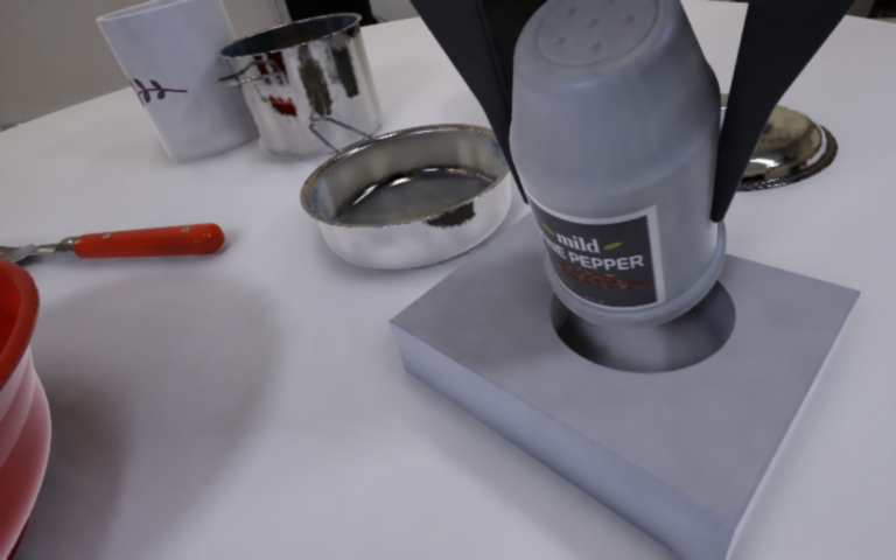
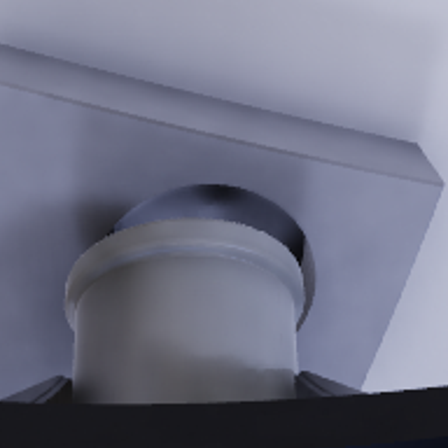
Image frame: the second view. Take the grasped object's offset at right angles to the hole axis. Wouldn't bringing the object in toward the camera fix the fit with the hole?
No

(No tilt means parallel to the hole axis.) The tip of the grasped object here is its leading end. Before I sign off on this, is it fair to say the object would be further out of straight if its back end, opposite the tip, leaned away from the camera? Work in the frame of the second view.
Yes

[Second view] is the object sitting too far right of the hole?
no

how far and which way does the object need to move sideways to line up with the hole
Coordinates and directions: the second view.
4 mm right

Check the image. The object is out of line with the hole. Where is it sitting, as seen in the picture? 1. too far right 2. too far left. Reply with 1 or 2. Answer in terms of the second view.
2
